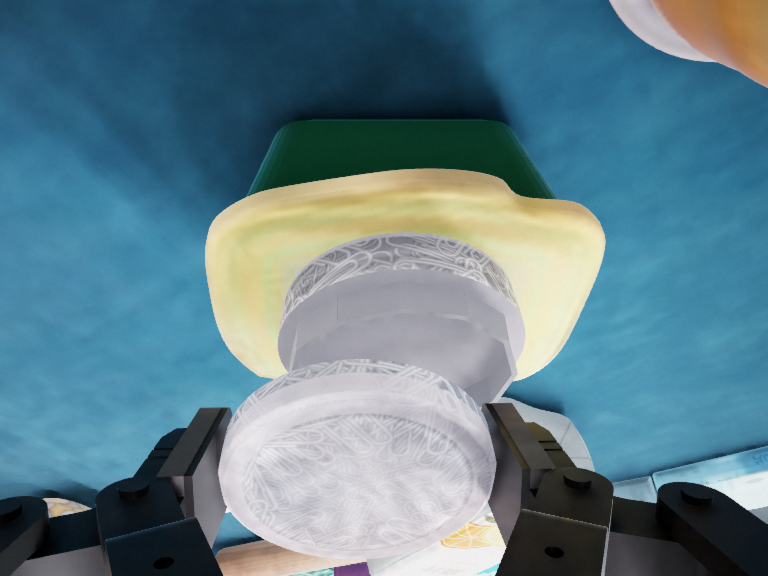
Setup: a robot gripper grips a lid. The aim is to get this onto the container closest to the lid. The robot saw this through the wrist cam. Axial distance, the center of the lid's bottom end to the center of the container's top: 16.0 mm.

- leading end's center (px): [358, 453]
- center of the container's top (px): [403, 379]
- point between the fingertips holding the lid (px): [358, 444]
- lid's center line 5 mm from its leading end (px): [358, 471]
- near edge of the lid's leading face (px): [351, 359]
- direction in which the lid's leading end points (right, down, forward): [-0.04, -0.61, 0.79]
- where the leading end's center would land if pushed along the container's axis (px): [358, 394]
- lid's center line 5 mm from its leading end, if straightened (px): [358, 473]
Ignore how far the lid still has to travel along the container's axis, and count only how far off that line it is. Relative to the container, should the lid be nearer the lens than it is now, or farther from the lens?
Nearer
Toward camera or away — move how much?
7 mm toward the camera.
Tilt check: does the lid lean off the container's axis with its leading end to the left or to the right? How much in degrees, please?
1° left
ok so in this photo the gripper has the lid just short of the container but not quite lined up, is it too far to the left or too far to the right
too far to the left
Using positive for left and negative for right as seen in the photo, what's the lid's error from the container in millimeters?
+11 mm
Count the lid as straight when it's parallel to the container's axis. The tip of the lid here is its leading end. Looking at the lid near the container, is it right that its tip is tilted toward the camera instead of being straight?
No
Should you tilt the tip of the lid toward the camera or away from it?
toward
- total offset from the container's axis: 13 mm
